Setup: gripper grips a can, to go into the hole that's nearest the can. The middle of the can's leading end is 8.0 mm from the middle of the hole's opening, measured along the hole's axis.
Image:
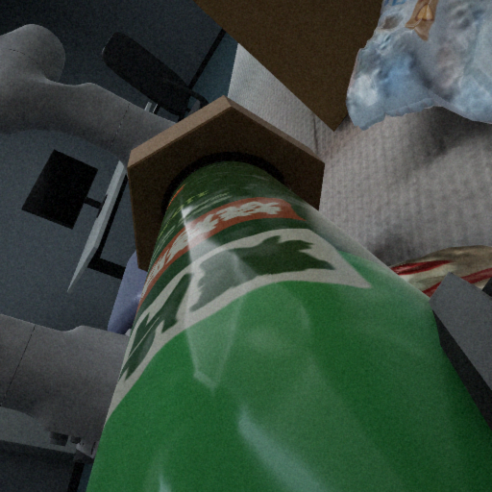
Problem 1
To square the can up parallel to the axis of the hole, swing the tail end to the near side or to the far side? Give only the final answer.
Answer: far side

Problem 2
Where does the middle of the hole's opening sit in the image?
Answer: [229, 217]

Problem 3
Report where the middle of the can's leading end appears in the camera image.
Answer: [230, 225]

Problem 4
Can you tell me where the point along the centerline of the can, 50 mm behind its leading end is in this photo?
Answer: [239, 255]

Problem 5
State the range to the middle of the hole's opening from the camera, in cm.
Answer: 22.9 cm

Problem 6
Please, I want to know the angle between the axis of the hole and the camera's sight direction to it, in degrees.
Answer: 27°

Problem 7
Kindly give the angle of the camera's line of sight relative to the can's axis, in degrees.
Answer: 15°

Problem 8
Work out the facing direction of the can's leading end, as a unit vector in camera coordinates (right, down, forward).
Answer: [-0.11, -0.30, 0.95]

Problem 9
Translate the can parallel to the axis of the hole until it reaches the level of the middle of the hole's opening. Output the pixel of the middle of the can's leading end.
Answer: [228, 218]
